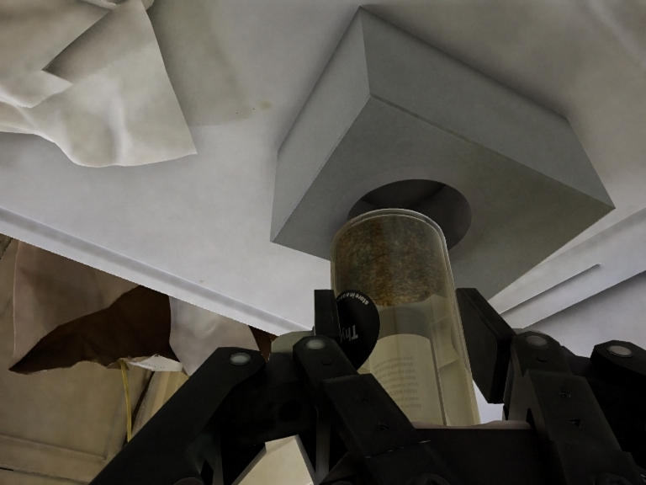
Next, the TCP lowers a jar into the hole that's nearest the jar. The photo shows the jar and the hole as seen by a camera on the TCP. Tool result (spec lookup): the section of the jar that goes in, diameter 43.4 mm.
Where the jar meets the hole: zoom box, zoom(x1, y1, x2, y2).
zoom(200, 110, 530, 440)
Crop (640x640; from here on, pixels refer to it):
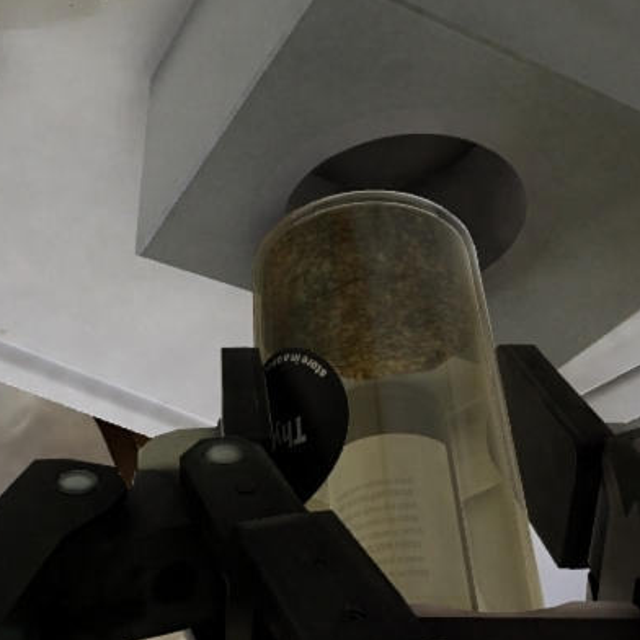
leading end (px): (360, 249)
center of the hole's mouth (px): (402, 223)
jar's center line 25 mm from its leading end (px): (372, 360)
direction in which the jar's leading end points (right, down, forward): [-0.01, -0.81, 0.59]
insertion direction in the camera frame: [0.00, -0.76, 0.65]
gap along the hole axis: 1.5 mm
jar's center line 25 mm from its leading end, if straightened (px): (373, 354)
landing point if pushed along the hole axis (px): (360, 244)
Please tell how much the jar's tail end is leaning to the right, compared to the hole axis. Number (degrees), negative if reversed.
0
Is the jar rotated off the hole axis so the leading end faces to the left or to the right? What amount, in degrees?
0 degrees
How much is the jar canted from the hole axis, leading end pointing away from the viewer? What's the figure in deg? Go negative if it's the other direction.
-4
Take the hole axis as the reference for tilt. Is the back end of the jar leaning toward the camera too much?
No
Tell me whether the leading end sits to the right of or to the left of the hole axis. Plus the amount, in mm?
8.7 mm left
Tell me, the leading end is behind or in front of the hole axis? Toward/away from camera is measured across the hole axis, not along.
behind
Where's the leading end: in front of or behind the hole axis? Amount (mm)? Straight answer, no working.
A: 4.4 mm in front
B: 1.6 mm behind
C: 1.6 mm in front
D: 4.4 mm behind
D
